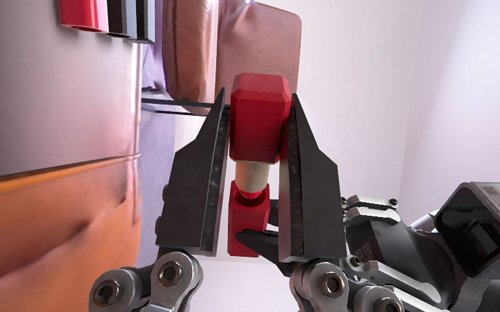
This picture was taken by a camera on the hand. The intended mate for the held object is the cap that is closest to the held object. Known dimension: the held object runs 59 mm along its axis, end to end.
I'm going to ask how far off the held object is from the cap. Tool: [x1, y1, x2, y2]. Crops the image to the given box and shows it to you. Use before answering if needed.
[200, 110, 320, 230]
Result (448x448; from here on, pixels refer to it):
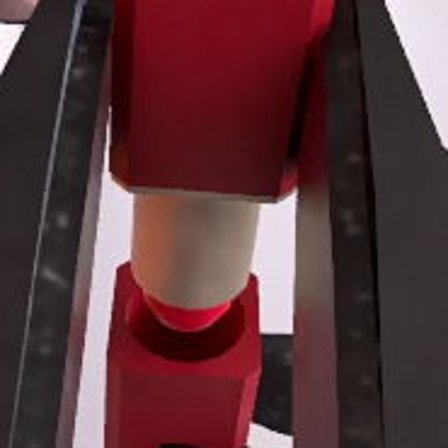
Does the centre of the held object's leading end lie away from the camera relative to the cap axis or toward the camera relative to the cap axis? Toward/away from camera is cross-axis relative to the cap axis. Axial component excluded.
Toward
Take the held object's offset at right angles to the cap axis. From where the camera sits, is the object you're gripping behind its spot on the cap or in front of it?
In front
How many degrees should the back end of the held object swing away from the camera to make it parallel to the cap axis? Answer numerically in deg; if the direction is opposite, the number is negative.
-1
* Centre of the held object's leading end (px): [185, 313]
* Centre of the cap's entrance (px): [185, 314]
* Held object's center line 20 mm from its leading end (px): [197, 203]
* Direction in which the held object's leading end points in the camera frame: [-0.07, 0.77, 0.63]
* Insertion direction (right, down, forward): [-0.07, 0.76, 0.64]
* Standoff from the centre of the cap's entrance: 2.4 mm
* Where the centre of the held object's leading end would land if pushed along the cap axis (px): [184, 325]
